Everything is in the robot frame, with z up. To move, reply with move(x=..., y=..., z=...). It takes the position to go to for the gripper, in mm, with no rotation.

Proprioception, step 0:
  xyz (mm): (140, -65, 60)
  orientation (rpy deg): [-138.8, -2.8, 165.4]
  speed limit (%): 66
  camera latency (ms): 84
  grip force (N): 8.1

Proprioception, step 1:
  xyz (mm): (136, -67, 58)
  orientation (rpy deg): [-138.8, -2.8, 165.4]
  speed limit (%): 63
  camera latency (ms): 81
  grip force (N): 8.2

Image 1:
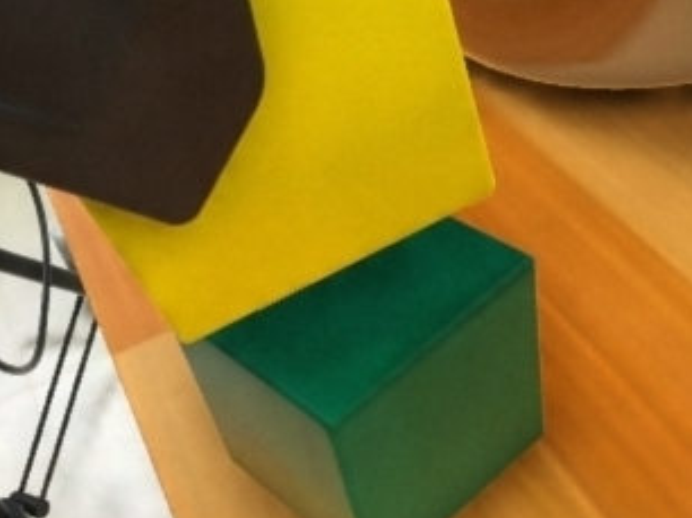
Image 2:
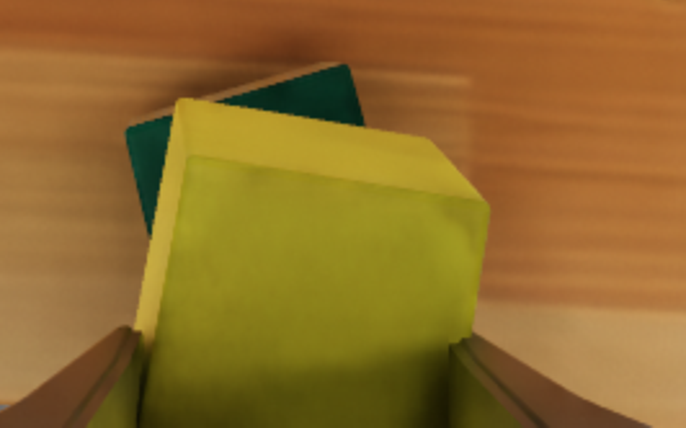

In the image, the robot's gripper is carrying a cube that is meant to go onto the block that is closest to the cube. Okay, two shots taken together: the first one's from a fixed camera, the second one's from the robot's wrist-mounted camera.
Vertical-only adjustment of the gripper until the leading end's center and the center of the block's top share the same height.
move(x=136, y=-67, z=43)
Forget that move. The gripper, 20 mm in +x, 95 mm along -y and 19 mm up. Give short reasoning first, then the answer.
Now at (136, -67, 58)
Move by (20, -95, 19)
x: 136 + 20 = 156
y: -67 - 95 = -162
z: 58 + 19 = 77
Answer: move(x=156, y=-162, z=77)
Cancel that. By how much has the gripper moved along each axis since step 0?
(-4, -2, -2)
